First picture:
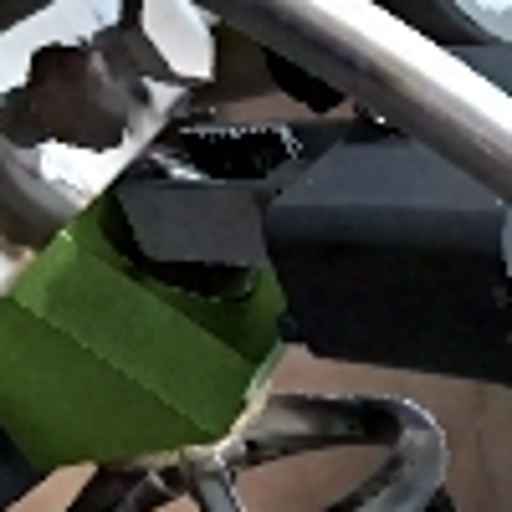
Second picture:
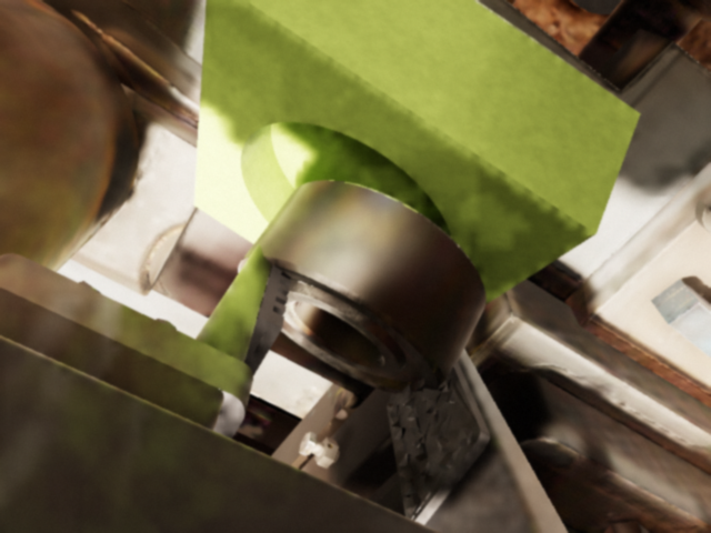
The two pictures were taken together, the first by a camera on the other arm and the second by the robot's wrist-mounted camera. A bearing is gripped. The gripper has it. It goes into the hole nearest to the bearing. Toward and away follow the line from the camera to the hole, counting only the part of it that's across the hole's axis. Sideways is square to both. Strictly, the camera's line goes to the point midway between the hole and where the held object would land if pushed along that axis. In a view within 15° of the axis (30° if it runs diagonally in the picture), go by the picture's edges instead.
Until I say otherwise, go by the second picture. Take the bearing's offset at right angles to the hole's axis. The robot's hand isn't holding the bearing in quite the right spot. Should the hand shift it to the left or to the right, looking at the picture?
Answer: It should shift it to the left.

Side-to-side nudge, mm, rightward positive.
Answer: -13 mm

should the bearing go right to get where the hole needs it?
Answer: no

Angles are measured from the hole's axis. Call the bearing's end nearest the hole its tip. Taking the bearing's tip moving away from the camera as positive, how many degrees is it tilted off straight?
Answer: -4°
